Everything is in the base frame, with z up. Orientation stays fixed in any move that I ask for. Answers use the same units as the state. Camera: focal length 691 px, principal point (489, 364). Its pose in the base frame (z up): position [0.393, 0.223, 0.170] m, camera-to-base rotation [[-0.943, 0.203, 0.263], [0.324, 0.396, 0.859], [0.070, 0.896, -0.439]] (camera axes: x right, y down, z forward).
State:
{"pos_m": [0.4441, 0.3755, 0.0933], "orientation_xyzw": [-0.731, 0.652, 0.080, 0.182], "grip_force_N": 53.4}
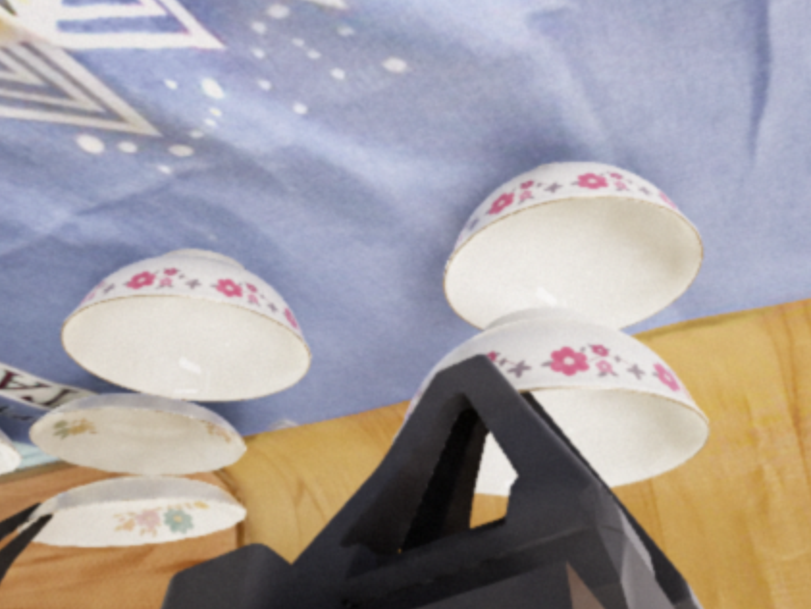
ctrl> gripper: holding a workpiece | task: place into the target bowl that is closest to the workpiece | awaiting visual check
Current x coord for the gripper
0.4441
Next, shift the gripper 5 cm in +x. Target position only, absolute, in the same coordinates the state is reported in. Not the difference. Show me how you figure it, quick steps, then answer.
Now at [0.4441, 0.3755, 0.0933]
Move by [0.0500, 0.0000, 0.0000]
x: 0.4441 + 0.0500 = 0.4941
y: 0.3755 + 0.0000 = 0.3755
z: 0.0933 + 0.0000 = 0.0933
So: [0.4941, 0.3755, 0.0933]
